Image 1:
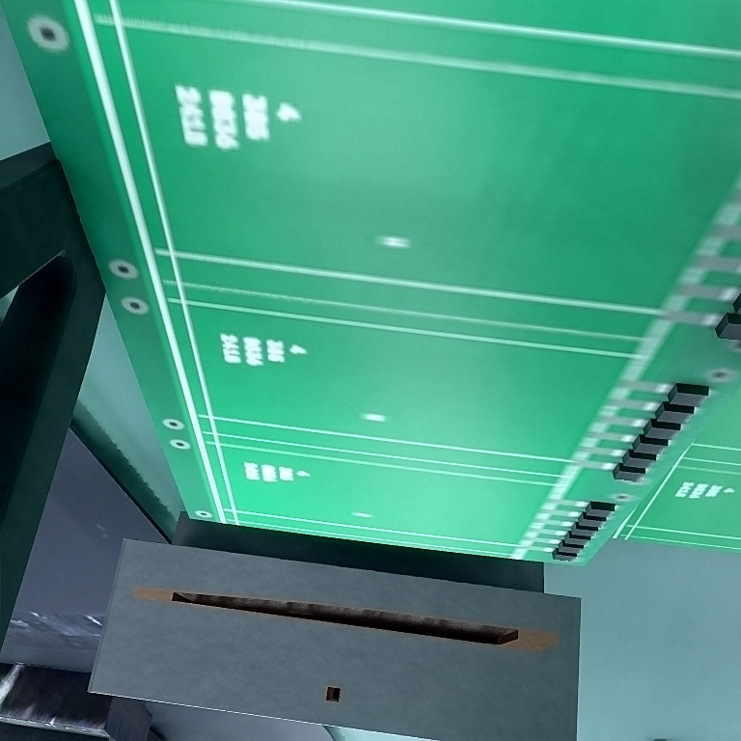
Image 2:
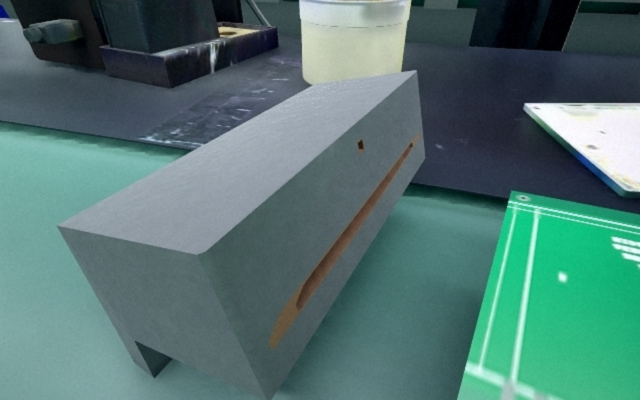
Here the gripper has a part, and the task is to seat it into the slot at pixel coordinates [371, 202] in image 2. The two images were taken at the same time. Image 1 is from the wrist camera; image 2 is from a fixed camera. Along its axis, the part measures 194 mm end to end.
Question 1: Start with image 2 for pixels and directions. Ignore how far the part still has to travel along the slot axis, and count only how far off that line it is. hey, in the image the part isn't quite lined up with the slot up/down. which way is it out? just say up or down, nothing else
down
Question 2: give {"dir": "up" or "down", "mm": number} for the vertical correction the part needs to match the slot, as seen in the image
{"dir": "up", "mm": 15.3}
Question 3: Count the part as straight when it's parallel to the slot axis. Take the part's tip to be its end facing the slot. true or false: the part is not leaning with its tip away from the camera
true
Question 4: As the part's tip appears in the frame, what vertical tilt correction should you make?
Tip tilted down
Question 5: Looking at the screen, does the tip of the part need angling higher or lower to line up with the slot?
Lower
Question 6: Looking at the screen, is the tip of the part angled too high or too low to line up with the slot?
Too high
